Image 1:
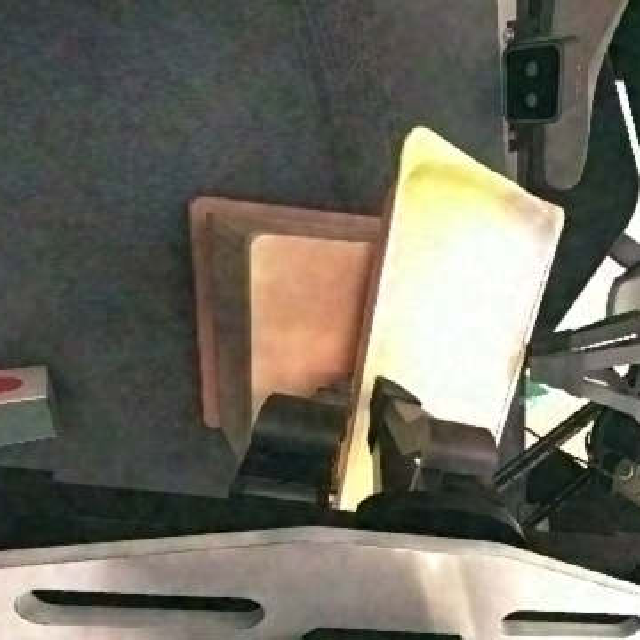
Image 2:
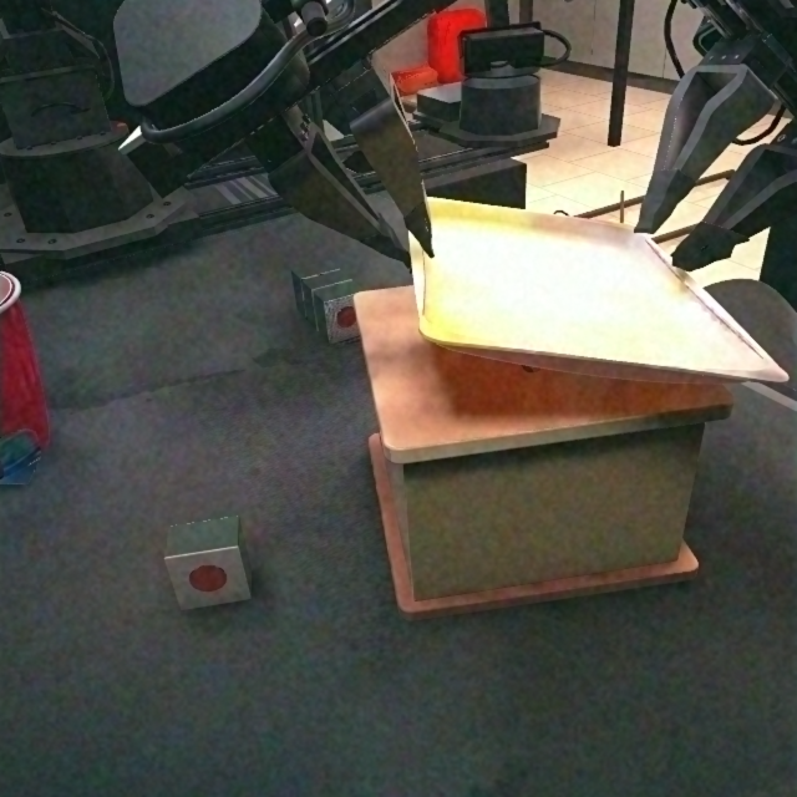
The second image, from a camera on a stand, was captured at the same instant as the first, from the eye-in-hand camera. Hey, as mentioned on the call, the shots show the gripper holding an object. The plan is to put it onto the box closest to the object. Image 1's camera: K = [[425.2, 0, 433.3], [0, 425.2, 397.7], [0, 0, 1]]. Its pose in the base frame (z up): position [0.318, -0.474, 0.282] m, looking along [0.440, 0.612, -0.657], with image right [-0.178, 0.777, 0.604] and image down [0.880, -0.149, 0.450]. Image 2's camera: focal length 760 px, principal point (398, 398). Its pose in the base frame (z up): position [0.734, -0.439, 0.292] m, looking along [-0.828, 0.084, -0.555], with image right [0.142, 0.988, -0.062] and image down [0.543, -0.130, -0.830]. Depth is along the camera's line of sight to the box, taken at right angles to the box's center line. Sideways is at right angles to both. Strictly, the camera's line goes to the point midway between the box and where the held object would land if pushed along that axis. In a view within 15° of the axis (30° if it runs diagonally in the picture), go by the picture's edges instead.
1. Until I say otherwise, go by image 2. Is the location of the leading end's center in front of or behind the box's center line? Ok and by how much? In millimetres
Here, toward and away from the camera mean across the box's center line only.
14.2 mm behind
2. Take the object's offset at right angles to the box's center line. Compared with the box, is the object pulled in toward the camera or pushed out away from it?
Pushed out
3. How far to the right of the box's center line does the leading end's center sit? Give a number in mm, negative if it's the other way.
+14.8
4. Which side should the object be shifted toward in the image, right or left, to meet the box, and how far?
Left, 14.8 mm
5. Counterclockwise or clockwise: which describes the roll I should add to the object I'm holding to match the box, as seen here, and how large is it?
Counterclockwise, 7.2°.
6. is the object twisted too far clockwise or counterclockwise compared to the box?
clockwise
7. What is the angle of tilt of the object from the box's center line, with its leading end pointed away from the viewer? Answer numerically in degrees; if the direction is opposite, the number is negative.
-6.9
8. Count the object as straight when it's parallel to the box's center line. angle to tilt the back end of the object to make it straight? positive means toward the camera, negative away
+6.9°
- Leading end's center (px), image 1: (440, 380)
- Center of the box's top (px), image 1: (390, 384)
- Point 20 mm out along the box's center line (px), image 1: (410, 400)
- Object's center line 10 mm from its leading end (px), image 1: (455, 386)
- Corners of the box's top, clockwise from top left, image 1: (249, 231), (513, 254), (461, 460), (252, 528)
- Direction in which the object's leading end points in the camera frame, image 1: [-0.76, -0.36, 0.54]
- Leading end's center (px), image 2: (550, 289)
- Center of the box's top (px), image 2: (517, 338)
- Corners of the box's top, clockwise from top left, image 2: (351, 291), (608, 261), (742, 402), (384, 451)
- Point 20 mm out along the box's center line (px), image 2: (518, 301)
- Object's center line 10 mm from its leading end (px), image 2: (555, 269)
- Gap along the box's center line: 19.8 mm
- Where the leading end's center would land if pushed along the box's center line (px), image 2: (548, 325)
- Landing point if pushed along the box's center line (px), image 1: (419, 365)
